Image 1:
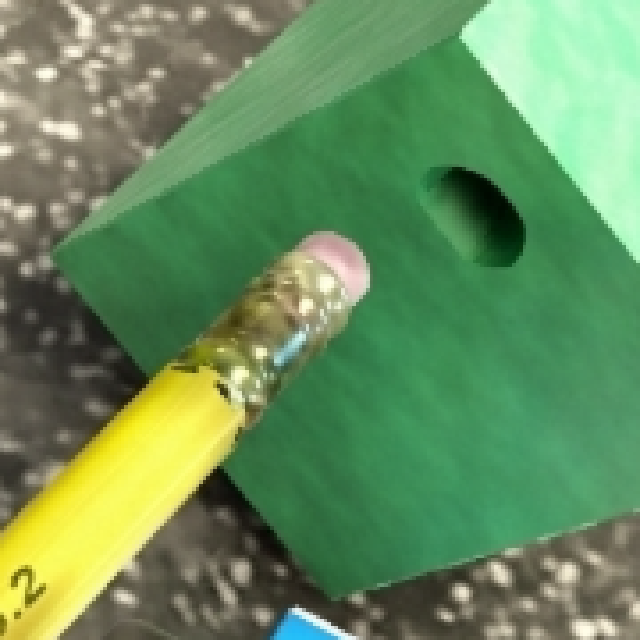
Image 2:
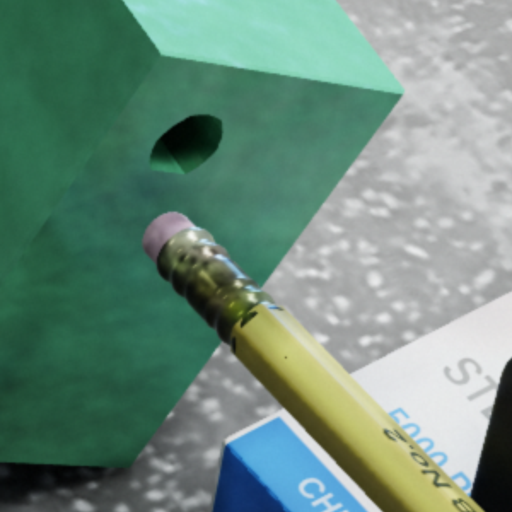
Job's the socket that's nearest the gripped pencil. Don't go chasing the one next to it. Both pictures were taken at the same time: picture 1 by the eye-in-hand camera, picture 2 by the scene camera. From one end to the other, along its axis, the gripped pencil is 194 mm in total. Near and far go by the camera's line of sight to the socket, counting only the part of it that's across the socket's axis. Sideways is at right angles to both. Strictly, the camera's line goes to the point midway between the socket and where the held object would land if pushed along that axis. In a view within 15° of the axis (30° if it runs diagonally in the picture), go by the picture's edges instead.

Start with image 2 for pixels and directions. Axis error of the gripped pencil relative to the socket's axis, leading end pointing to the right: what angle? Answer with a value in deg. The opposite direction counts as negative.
-7

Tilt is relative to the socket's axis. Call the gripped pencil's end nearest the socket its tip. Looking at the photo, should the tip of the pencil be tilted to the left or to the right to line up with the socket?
To the right.

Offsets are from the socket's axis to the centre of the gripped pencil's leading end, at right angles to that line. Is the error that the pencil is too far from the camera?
Yes

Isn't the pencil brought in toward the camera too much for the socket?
No

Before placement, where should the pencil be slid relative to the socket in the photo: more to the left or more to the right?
It should be slid more to the right.

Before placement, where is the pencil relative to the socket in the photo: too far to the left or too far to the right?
It's too far to the left.

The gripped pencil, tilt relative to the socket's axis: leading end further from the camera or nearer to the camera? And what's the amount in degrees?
7° further

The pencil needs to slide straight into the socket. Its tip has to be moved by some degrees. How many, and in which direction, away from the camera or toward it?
7 degrees, toward the camera.
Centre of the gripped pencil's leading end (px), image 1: (338, 262)
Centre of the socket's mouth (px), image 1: (471, 216)
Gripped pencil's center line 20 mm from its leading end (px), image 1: (201, 404)
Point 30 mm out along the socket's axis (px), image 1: (239, 464)
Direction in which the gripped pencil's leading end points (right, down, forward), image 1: [0.54, -0.49, 0.68]
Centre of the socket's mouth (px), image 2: (186, 146)
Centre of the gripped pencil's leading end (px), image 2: (162, 231)
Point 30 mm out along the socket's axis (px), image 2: (315, 327)
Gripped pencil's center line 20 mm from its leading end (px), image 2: (257, 330)
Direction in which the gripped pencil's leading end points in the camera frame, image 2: [-0.56, -0.53, 0.64]
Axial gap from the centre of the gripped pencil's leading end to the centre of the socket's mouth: 7 mm
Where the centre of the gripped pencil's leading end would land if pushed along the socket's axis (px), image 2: (133, 189)
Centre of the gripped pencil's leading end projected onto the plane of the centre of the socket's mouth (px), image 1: (391, 207)

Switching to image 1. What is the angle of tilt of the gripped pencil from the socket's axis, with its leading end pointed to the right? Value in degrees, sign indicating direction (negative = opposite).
0
